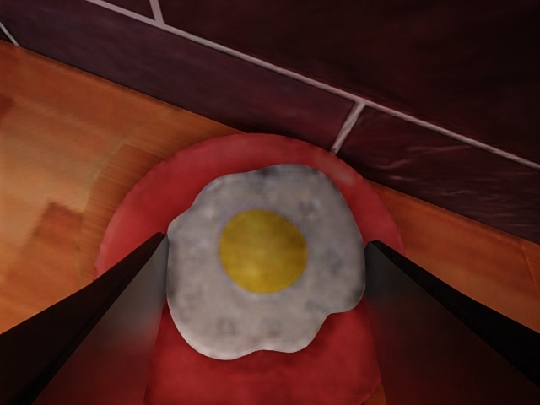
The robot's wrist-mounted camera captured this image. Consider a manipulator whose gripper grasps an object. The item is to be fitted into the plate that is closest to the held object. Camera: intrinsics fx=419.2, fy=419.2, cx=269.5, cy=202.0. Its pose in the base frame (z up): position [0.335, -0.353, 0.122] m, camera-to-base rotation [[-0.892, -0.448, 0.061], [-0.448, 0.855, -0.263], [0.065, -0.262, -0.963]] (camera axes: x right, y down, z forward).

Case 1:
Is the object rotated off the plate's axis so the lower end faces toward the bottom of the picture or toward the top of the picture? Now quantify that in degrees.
Down, 4°

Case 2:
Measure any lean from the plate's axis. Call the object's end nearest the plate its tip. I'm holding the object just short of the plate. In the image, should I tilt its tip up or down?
Up

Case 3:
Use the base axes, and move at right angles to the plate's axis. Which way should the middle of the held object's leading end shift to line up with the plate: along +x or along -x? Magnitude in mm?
-x, 1.7 mm

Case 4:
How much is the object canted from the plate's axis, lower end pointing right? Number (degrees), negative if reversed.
-1

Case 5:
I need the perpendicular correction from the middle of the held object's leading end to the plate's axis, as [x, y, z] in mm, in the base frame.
[-1.7, 5.2, 0.0]

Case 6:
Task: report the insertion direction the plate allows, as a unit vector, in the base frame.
[0.00, 0.00, -1.00]

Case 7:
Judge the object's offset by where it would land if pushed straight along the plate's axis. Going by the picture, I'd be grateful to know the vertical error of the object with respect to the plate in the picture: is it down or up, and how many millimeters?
Up, 5.4 mm

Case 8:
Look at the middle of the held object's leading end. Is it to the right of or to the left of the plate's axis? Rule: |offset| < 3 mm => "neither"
neither

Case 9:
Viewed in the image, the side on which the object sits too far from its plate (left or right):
Right

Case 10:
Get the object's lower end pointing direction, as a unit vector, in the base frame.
[-0.03, 0.07, -1.00]

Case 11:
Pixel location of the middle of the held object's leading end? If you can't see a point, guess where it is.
(263, 255)

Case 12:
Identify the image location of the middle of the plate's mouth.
(259, 278)

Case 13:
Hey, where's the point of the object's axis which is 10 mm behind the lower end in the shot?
(265, 247)

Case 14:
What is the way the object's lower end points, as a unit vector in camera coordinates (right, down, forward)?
[-0.08, 0.33, 0.94]

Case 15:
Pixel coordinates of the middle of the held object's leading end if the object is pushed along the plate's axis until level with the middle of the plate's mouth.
(261, 260)
